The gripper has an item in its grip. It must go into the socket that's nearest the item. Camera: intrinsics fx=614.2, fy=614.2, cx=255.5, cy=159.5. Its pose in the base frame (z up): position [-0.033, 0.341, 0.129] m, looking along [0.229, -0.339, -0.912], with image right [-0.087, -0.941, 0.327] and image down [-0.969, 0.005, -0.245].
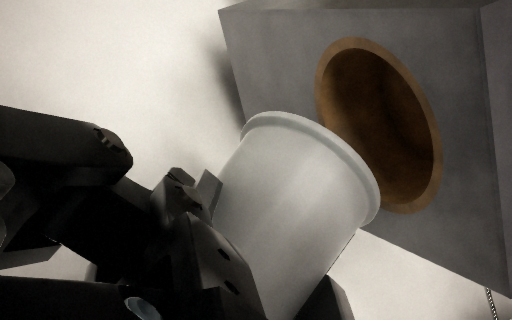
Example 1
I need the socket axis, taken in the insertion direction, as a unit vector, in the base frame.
[0.38, -0.92, 0.00]

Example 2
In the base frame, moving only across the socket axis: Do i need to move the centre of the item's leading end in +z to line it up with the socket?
yes

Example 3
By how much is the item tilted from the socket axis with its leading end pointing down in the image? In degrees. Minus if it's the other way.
-24

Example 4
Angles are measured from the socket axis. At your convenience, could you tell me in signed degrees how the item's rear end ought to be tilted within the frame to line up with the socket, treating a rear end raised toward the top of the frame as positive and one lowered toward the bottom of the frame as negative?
+24°

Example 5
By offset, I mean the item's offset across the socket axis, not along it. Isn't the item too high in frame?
No

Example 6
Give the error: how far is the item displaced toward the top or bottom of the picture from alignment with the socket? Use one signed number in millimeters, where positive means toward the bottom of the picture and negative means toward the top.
+3.3 mm

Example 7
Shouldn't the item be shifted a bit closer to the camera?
Yes

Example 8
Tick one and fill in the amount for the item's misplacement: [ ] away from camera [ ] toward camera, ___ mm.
Away from camera, 12.8 mm

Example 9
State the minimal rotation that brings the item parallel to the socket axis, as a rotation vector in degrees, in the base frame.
[-5, -2, -25]

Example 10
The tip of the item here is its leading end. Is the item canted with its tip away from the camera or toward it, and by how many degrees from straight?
Tip away from the camera, 7°

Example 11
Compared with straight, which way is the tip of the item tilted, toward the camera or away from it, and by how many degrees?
Away from the camera, 7°

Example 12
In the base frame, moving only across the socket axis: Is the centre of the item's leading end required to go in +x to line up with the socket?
yes
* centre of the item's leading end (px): [309, 169]
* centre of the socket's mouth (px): [371, 128]
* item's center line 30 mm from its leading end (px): [254, 246]
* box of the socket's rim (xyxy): [320, 48, 433, 204]
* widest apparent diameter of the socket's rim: 167 px
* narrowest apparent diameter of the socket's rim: 96 px
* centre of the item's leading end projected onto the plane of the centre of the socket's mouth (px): [354, 148]
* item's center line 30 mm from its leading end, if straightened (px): [222, 211]
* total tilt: 25 degrees
